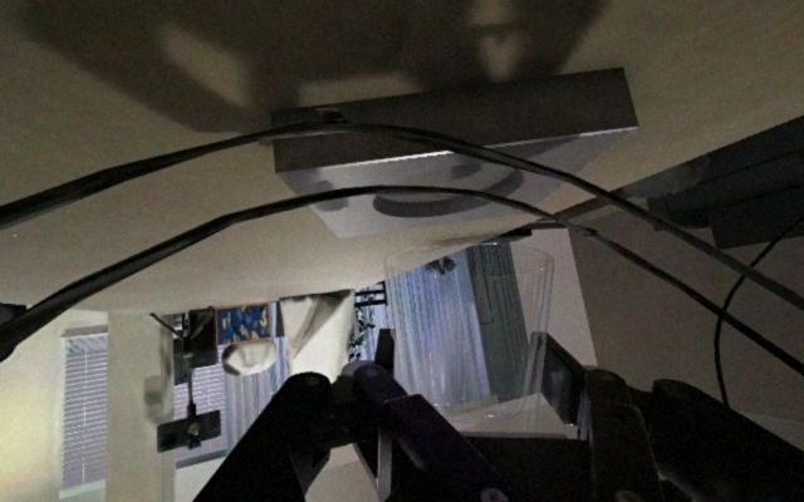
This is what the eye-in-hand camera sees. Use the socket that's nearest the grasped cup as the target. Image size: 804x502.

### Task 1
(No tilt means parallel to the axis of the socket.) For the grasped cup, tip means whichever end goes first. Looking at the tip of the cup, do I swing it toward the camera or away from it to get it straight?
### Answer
Toward
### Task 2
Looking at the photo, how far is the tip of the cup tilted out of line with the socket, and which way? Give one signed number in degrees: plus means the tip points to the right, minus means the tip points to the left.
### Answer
9°
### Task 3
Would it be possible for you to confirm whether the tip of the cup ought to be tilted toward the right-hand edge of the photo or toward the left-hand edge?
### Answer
It ought to be tilted toward the left-hand edge.
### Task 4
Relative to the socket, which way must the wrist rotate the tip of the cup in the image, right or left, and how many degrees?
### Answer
Left, 9 degrees
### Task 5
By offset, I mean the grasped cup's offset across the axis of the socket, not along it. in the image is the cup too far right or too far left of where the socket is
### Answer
too far right
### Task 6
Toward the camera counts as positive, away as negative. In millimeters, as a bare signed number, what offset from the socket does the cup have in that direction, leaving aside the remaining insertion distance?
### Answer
15
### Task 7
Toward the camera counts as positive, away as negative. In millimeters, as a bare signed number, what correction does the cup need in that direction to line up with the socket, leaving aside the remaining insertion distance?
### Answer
-15
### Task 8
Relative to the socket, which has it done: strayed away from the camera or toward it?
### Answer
toward
